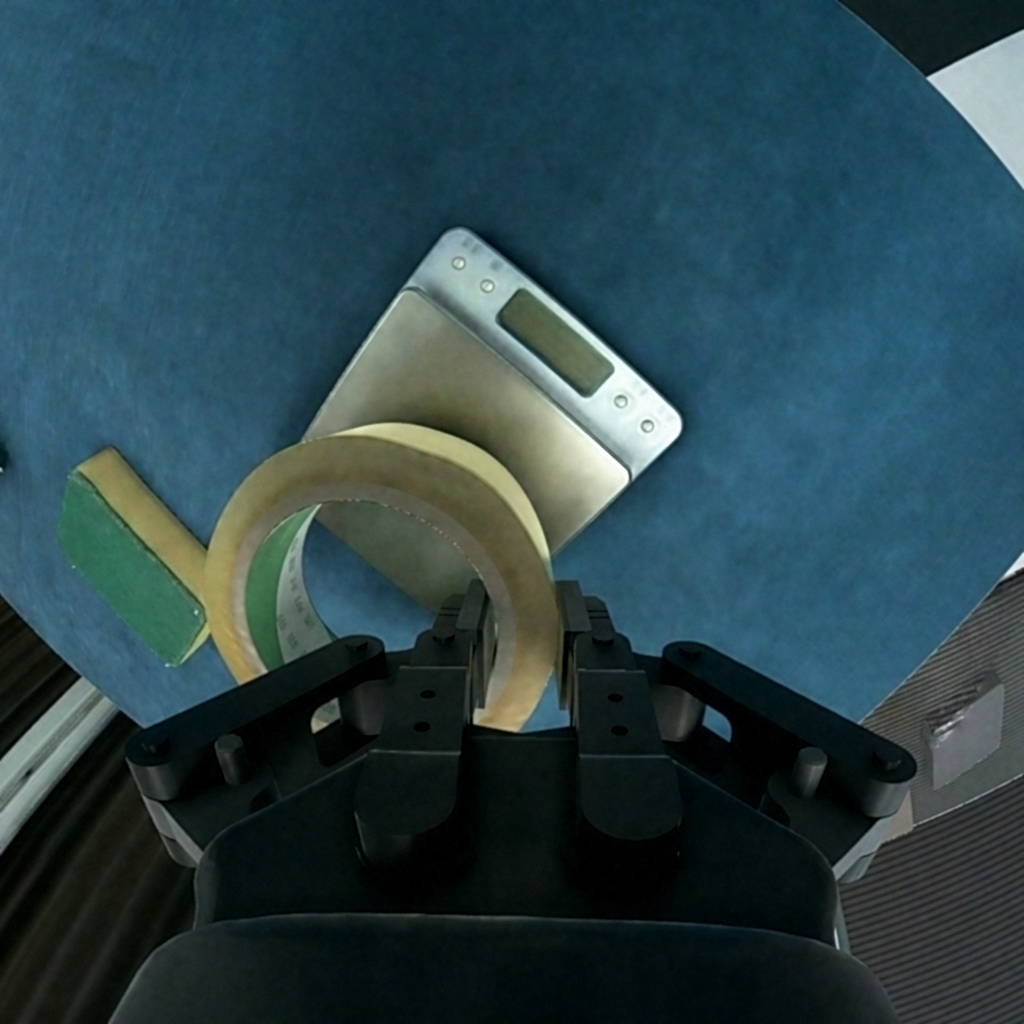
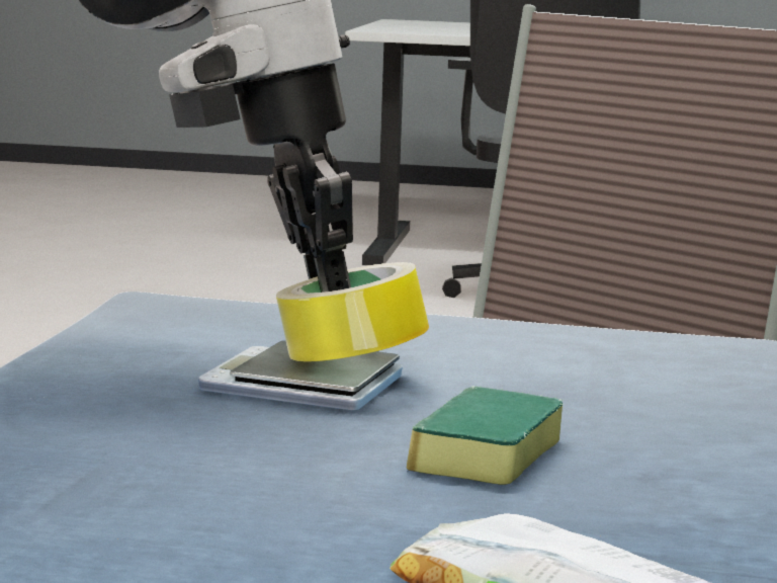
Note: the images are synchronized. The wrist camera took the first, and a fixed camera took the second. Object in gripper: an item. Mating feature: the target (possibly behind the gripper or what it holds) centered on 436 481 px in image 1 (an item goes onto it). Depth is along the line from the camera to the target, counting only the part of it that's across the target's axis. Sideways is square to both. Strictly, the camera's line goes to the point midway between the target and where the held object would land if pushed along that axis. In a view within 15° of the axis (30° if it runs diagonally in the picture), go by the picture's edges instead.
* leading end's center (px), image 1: (399,574)
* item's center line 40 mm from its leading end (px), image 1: (368,622)
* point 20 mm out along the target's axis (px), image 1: (418,504)
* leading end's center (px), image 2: (359,341)
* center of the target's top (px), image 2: (316,362)
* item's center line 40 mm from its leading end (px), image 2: (348,288)
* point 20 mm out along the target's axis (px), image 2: (317,336)
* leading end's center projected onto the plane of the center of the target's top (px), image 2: (359,363)
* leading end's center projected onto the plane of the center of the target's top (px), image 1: (414,551)

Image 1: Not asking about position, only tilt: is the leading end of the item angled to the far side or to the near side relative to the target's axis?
far side

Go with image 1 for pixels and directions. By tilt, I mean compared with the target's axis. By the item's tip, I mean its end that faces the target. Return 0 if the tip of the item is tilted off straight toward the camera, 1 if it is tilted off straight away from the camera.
1

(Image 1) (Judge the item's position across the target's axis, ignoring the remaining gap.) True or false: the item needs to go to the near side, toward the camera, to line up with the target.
True

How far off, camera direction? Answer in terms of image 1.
30.0 mm too far from the camera.

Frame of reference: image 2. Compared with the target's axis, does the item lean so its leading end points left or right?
right

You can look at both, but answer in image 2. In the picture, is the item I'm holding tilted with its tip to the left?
No

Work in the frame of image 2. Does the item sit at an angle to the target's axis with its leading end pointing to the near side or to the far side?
near side

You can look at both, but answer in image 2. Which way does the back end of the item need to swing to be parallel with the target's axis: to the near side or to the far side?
near side
